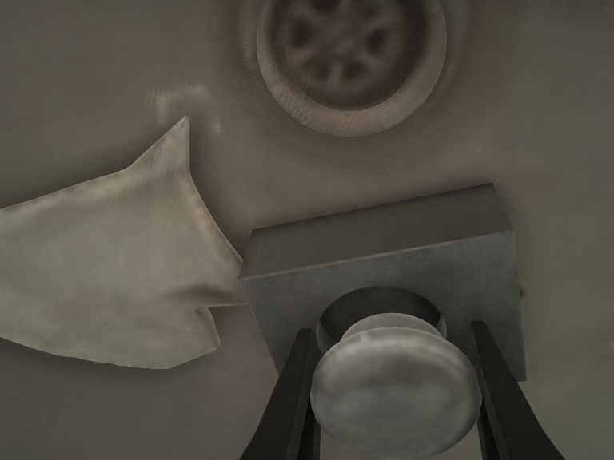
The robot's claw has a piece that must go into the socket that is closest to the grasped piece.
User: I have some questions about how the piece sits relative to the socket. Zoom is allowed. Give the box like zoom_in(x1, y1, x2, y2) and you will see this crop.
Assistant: zoom_in(200, 180, 480, 460)
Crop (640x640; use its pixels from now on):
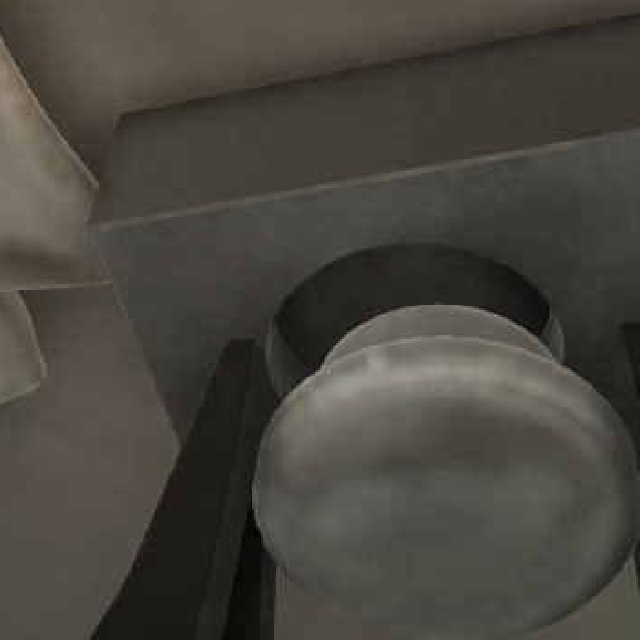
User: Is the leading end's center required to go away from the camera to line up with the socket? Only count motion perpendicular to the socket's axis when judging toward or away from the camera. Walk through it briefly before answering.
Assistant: Leading end at (439, 405), socket at (413, 358)
Gap along the axis ≈ 9.7 mm
Pushed straight in, it lands at (434, 348)
Its miss has a component of 8.9 px toward the camera
Scale that way ≈ 5.86 px/mm
Offset = 8.9 / 5.86 = 1.5 mm
Answer: Yes
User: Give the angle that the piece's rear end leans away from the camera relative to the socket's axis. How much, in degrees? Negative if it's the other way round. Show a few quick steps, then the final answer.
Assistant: Leading end at (439, 405)
10 mm back along its center line: (442, 466)
If it were straight, that would be at (444, 470)
The difference has a component of 4.3 px toward the camera
At about 6.16 px/mm, that's 4.3 / 6.16 = 0.7 mm
Its rear end leans asin(0.7 / 10) = 4° that way, so its leading end points away from the camera
Answer: -4
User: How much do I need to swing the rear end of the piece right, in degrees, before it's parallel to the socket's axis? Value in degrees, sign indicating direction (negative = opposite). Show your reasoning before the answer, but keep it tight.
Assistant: Leading end at (439, 405)
10 mm back along its center line: (442, 466)
If it were straight, that would be at (444, 470)
The difference has a component of 1.6 px left
At about 9.02 px/mm, that's 1.6 / 9.02 = 0.2 mm
Its rear end leans asin(0.2 / 10) = 1° that way, so its leading end points right
Answer: 1
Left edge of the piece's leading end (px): (311, 408)
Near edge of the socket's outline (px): (404, 242)
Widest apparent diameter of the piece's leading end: 259 px
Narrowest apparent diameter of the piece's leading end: 196 px
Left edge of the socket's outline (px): (266, 365)
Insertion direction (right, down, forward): [0.07, -0.54, 0.84]
